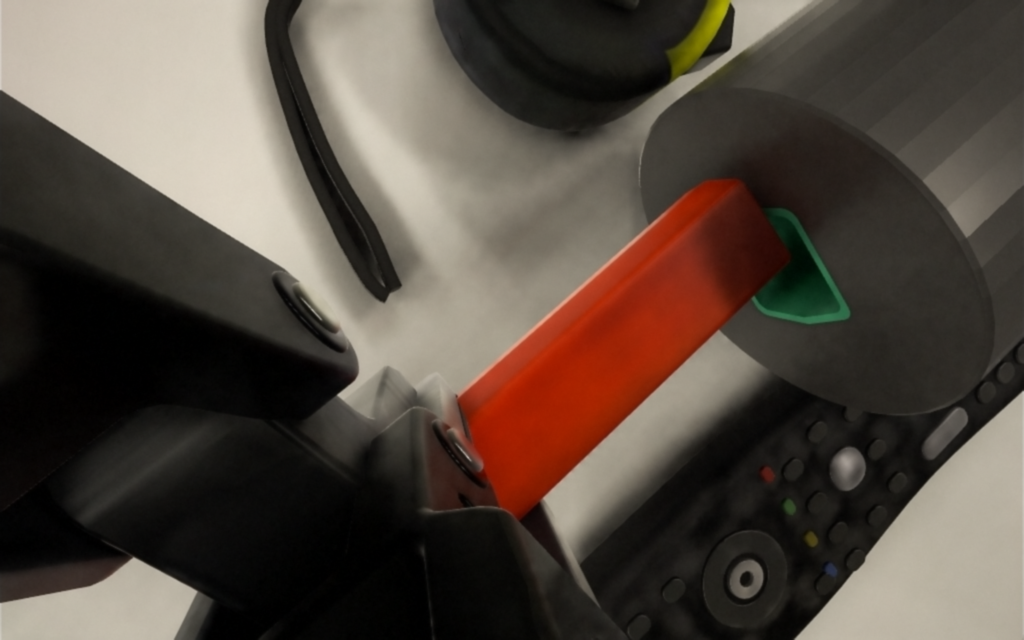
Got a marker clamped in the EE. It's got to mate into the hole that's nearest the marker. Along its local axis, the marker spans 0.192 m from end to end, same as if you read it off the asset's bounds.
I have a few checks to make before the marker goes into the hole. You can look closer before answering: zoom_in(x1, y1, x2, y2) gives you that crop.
zoom_in(350, 20, 880, 550)
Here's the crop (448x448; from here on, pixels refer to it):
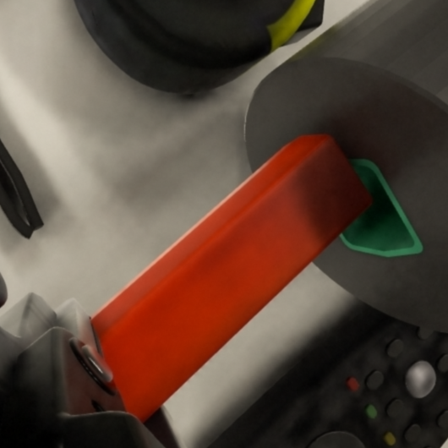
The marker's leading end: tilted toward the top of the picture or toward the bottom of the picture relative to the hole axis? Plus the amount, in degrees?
Up, 3°
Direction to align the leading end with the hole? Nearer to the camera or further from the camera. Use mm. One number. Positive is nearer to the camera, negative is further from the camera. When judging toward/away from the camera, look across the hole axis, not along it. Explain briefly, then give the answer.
Leading end at (326, 173), hole at (358, 209)
Gap along the axis ≈ 4.9 mm
Pushed straight in, it lands at (342, 160)
Its miss has a component of 22.6 px nearer to the camera
Scale that way ≈ 2.72 px/mm
Offset = 22.6 / 2.72 = 8.3 mm
Answer: -8.3
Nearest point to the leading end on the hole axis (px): (343, 222)
